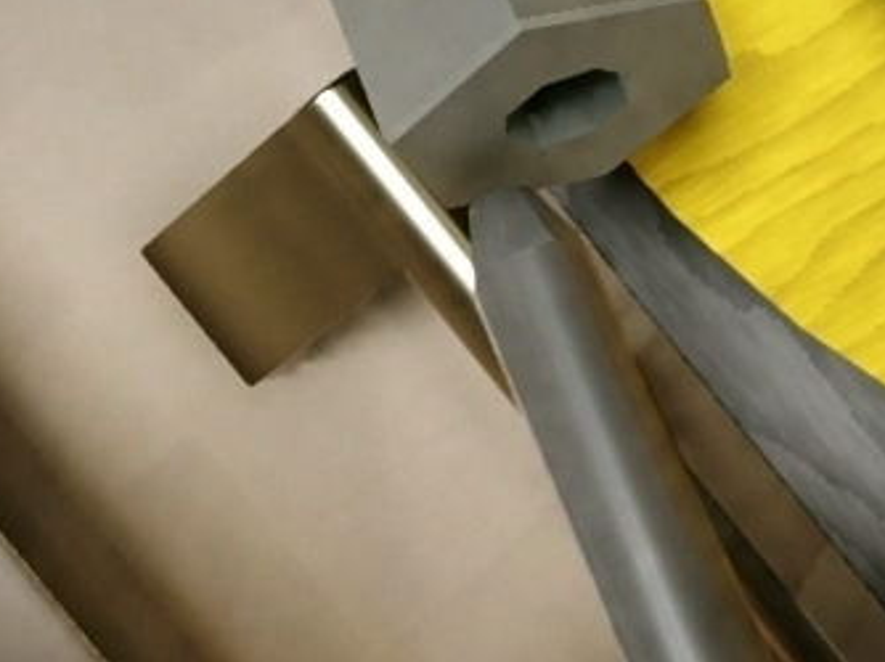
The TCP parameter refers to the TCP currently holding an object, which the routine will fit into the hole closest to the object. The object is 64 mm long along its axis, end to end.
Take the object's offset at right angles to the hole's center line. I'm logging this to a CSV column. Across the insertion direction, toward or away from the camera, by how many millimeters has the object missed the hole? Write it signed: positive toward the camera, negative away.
-3.6

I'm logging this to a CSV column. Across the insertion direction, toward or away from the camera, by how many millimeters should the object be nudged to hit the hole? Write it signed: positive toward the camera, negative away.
3.6

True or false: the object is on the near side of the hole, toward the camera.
False

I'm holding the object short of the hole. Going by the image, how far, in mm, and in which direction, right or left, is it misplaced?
5.8 mm, left

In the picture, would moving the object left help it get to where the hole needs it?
No

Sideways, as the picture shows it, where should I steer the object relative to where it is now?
Further right
